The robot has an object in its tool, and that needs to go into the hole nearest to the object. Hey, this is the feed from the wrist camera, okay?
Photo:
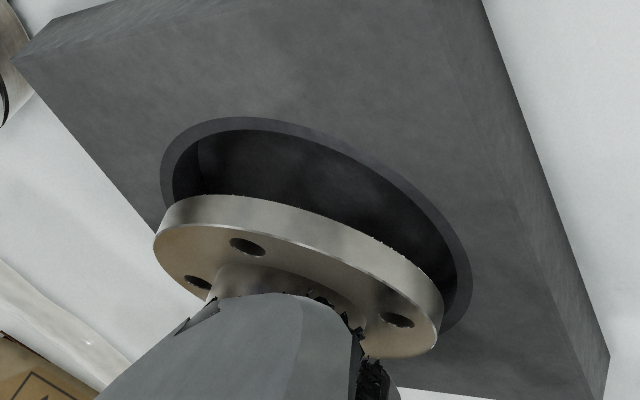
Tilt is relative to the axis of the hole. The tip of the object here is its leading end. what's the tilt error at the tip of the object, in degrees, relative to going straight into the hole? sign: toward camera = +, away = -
+10°

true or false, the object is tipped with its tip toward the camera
true

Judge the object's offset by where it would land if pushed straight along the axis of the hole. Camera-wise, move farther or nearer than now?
Farther

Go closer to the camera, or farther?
Farther.

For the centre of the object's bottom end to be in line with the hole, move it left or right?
Left

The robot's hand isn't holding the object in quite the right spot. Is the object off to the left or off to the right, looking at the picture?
It's off to the right.
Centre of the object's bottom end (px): [301, 271]
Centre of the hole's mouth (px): [307, 245]
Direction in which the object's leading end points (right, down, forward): [0.31, -0.85, 0.44]
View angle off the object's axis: 70 deg
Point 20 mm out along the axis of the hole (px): [265, 325]
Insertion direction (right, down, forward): [0.39, -0.72, 0.58]
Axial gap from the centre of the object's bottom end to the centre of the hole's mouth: 7 mm
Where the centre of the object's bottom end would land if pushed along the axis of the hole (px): [314, 245]
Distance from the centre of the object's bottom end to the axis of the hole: 2 mm
